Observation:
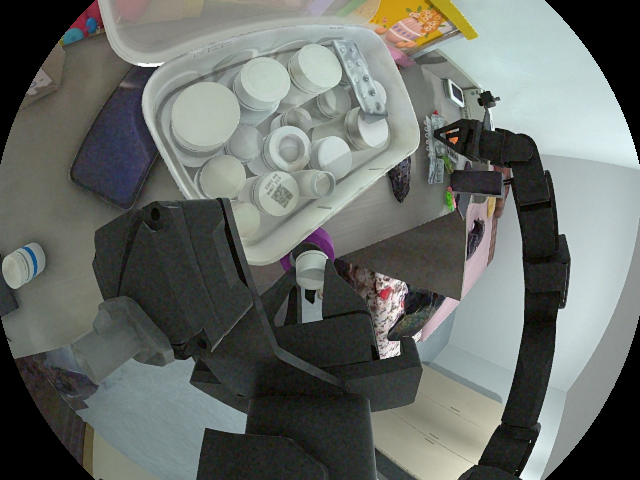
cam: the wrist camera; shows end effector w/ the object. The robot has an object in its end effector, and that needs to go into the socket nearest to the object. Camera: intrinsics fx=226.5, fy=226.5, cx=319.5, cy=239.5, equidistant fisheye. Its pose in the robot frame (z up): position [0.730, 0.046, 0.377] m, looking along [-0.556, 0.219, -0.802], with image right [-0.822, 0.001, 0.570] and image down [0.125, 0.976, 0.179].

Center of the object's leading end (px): (312, 262)
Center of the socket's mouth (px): (306, 258)
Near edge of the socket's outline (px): (307, 243)
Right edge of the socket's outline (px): (323, 259)
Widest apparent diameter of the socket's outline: 33 px
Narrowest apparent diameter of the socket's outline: 29 px
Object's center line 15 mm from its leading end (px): (313, 276)
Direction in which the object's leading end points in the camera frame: [-0.07, -0.65, 0.76]
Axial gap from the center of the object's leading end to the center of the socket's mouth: 6.5 mm
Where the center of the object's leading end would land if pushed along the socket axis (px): (312, 258)
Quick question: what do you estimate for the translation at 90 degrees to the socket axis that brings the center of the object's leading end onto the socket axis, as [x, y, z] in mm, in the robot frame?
[3.8, -0.1, -2.6]
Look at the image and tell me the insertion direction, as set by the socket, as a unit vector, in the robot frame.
[-0.55, -0.19, -0.81]
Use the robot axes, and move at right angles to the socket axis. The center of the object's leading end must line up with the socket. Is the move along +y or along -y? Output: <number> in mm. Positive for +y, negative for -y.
-0.1
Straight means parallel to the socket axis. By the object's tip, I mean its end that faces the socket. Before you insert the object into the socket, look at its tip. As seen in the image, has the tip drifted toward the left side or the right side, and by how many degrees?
The left side, 5 degrees
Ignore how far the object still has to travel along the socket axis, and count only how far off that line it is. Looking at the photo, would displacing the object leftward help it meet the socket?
Yes
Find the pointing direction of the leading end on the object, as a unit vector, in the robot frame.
[-0.44, -0.47, -0.76]
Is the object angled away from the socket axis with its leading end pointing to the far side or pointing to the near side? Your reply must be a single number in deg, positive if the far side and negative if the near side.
-17
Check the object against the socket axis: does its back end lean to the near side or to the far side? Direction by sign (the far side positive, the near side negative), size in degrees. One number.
17
